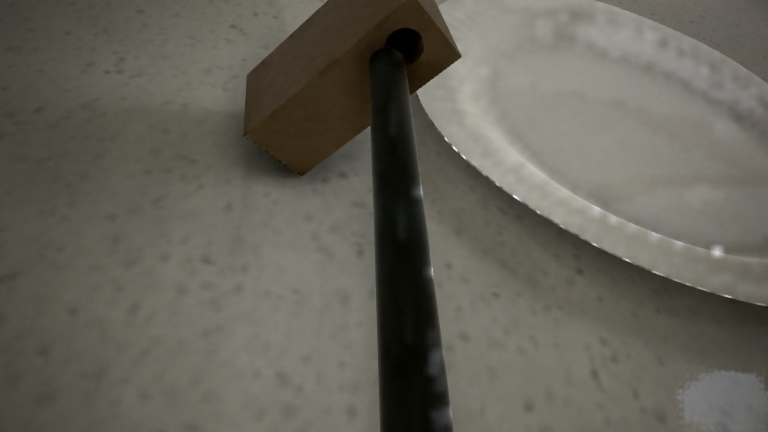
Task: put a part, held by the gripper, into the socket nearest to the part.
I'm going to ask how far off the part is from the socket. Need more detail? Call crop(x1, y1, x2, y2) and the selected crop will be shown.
crop(300, 0, 470, 170)
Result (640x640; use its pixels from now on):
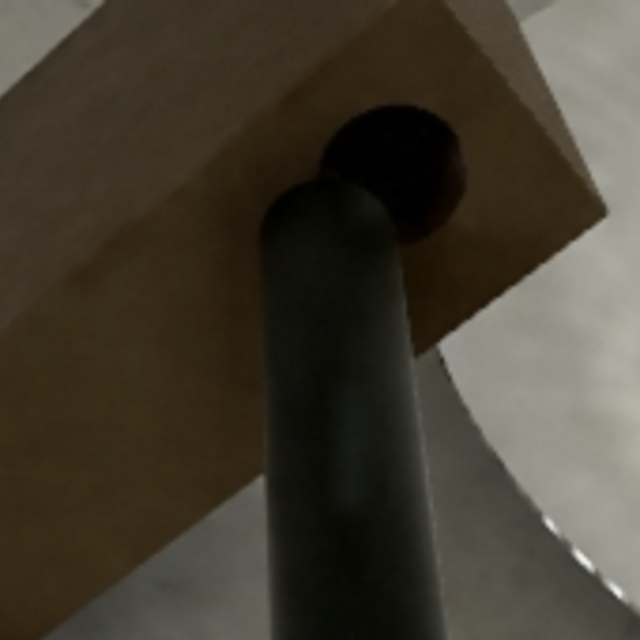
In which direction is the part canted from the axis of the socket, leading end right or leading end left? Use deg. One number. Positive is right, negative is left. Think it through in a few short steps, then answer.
Leading end at (327, 241)
30 mm back along its center line: (344, 494)
If it were straight, that would be at (404, 509)
The difference has a component of 51.7 px left
At about 16.66 px/mm, that's 51.7 / 16.66 = 3.1 mm
Its rear end leans asin(3.1 / 30) = 6° that way, so its leading end points right
So: 6
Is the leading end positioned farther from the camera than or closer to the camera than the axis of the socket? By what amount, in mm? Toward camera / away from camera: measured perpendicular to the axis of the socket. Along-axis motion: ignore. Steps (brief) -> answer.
Leading end at (327, 241), socket at (393, 178)
Gap along the axis ≈ 2.9 mm
Pushed straight in, it lands at (321, 219)
Its miss has a component of 15.0 px farther from the camera
Scale that way ≈ 12.41 px/mm
Offset = 15.0 / 12.41 = 1.2 mm
So: 1.2 mm farther
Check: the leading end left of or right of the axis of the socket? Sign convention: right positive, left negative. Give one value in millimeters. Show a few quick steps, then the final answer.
Leading end at (327, 241), socket at (393, 178)
Gap along the axis ≈ 2.9 mm
Pushed straight in, it lands at (321, 219)
Its miss has a component of 80.9 px left
Scale that way ≈ 14.05 px/mm
Offset = 80.9 / 14.05 = 5.8 mm
So: -5.8
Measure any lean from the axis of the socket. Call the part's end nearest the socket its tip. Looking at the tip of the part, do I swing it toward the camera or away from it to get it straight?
Toward
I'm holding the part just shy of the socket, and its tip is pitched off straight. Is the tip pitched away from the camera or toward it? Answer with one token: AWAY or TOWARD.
AWAY
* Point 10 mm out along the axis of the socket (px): (419, 254)
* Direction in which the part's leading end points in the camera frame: [-0.03, -0.72, 0.69]
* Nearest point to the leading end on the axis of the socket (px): (400, 199)
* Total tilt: 7 degrees
